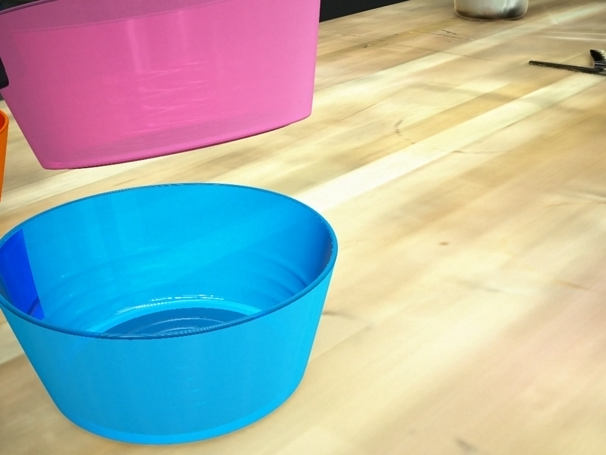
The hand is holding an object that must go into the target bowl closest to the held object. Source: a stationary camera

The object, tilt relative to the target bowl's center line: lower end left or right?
right
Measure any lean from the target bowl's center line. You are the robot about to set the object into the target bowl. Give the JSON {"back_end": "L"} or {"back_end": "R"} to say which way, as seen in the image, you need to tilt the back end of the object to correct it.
{"back_end": "R"}
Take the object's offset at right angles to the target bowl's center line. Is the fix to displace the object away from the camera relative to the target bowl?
No
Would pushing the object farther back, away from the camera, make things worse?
Yes
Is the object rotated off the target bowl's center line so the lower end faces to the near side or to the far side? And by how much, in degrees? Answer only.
near side, 14°
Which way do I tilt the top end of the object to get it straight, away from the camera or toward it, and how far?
Toward the camera, 14 degrees
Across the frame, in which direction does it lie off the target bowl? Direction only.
right
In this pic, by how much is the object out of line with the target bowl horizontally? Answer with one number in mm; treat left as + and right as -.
-9 mm
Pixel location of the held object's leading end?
(180, 143)
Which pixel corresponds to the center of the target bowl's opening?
(165, 246)
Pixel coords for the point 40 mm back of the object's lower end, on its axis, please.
(155, 28)
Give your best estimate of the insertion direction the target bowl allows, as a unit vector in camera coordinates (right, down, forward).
[0.03, 0.91, 0.41]
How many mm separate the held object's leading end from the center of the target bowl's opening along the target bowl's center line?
31 mm
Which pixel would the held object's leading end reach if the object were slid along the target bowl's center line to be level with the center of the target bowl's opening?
(188, 225)
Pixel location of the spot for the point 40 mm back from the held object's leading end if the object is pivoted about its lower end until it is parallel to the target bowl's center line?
(170, 28)
